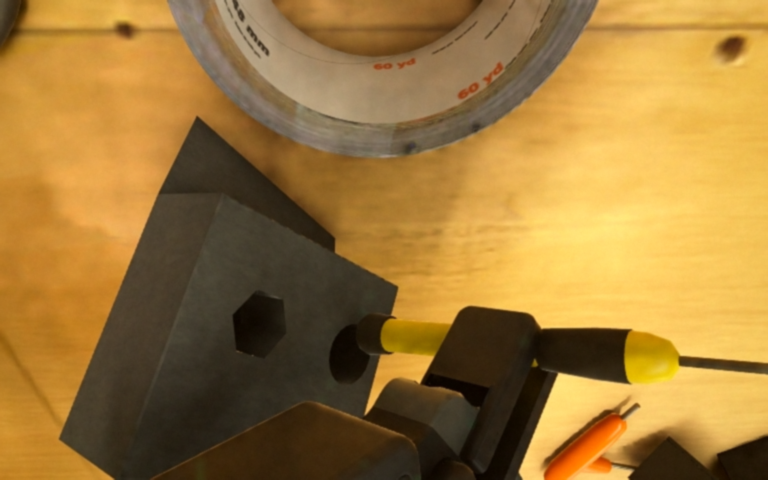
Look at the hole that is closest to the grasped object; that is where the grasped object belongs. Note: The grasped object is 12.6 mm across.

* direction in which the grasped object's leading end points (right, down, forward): [-0.78, 0.04, 0.63]

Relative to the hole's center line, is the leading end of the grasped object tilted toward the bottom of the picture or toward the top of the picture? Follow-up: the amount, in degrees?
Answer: down, 5°

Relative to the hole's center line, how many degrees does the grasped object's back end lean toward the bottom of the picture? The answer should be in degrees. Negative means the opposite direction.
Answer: -5
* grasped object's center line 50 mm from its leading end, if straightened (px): [521, 364]
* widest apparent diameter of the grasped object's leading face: 41 px
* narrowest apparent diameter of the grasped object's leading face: 26 px
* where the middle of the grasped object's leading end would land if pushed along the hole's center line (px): [355, 330]
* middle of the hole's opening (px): [350, 354]
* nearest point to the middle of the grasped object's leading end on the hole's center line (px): [363, 357]
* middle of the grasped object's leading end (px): [367, 333]
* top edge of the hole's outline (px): [357, 324]
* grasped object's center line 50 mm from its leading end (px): [522, 346]
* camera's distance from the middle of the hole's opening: 17.0 cm
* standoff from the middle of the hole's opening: 5 mm
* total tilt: 5°
